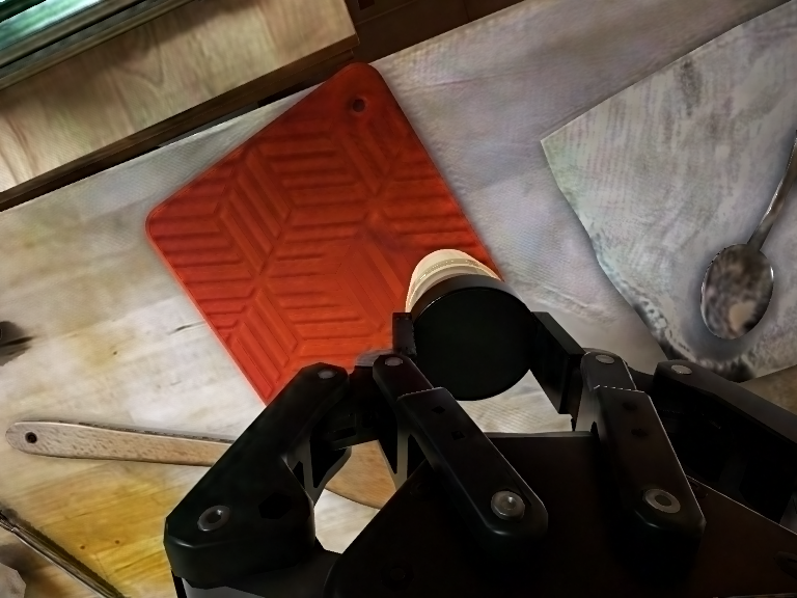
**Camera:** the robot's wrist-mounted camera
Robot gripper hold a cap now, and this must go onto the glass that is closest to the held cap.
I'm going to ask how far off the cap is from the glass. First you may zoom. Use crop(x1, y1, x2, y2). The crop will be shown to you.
crop(330, 240, 570, 480)
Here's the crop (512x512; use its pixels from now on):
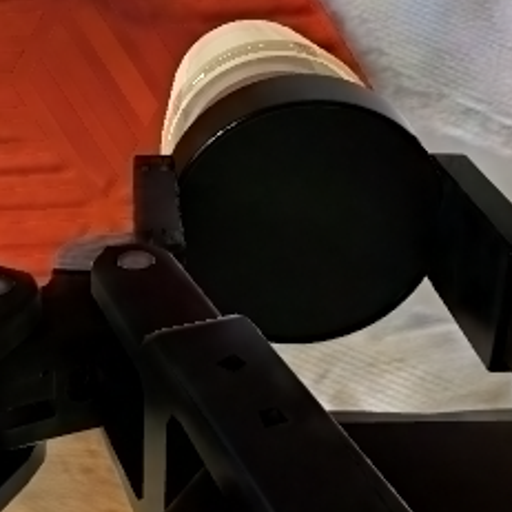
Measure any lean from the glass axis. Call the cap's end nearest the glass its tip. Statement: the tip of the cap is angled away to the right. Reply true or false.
false
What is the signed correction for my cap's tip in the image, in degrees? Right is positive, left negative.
5°
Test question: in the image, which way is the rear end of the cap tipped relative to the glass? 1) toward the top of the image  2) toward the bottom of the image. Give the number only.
2
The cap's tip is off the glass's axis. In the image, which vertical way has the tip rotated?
Up
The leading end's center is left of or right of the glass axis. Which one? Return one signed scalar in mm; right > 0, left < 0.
1.9
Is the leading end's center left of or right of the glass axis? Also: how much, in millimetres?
Right, 1.9 mm
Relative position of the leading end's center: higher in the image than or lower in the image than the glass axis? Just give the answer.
Lower
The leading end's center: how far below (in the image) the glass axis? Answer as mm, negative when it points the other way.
3.2
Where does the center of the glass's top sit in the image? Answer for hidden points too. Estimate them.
[279, 169]
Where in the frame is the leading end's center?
[293, 197]
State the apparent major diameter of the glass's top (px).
231 px
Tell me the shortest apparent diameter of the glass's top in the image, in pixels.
220 px
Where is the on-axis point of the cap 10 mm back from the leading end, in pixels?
[303, 224]
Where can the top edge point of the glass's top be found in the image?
[282, 54]
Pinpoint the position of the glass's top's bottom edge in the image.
[276, 279]
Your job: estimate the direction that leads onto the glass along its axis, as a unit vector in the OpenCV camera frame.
[0.06, -0.17, 0.98]
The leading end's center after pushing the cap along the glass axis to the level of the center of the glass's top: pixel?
[288, 185]
